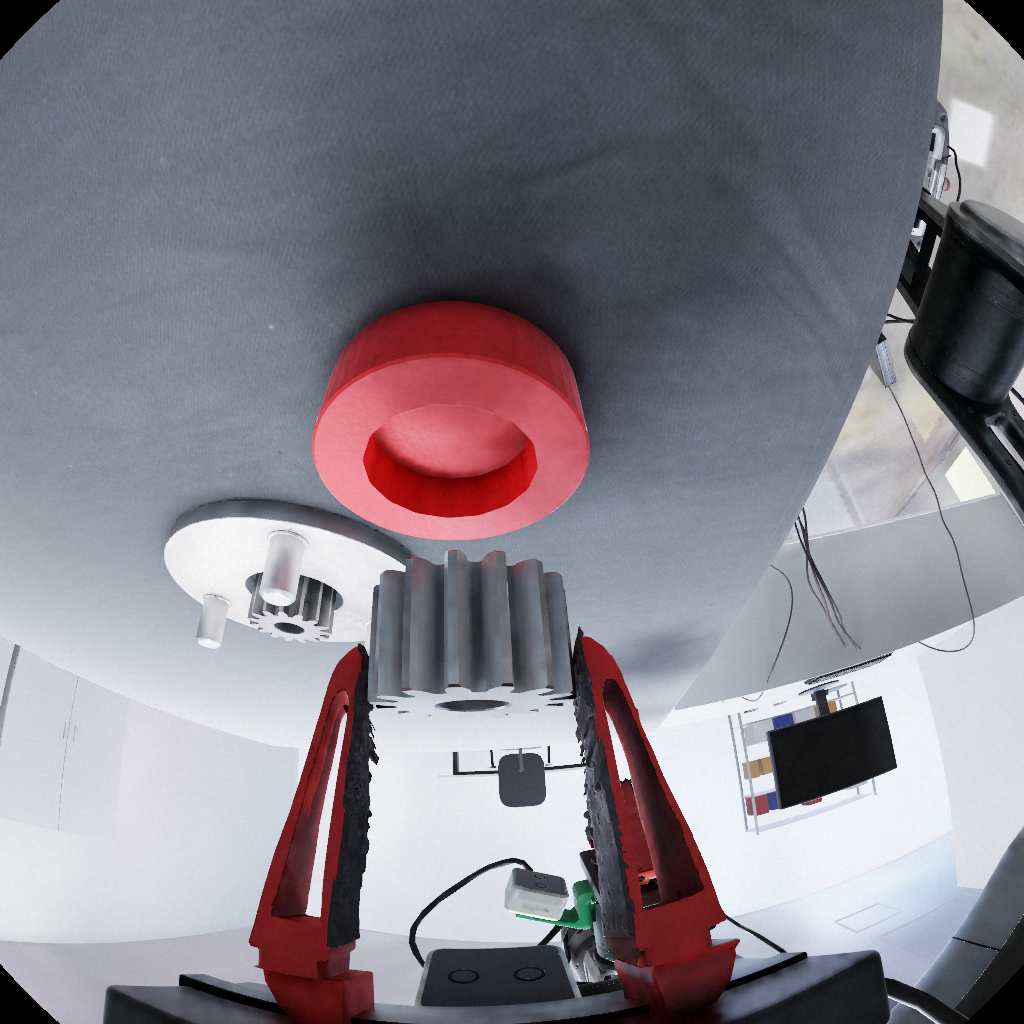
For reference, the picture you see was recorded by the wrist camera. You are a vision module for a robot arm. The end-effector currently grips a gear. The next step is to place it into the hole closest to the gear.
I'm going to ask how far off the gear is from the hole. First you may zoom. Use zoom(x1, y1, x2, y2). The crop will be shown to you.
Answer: zoom(220, 190, 760, 730)
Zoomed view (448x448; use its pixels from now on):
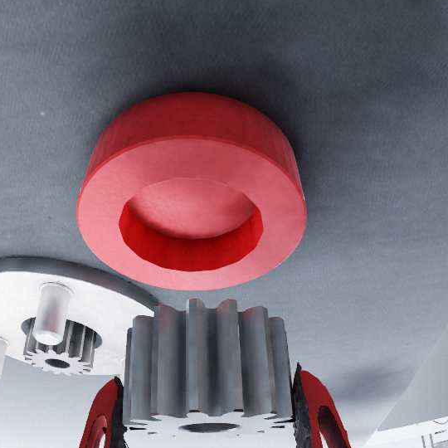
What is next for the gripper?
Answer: Swing the gear's back end 2.1 degrees toward the camera, pivoting on its leading end. Move the gear 4.9 mm left and 1.9 mm toward the camera. Then guide it straight in.
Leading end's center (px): [206, 334]
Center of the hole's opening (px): [190, 231]
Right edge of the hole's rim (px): [263, 232]
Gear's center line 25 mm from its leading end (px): [209, 426]
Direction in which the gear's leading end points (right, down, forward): [-0.06, -0.84, 0.53]
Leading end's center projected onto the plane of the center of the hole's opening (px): [206, 235]
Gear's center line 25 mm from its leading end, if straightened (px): [208, 426]
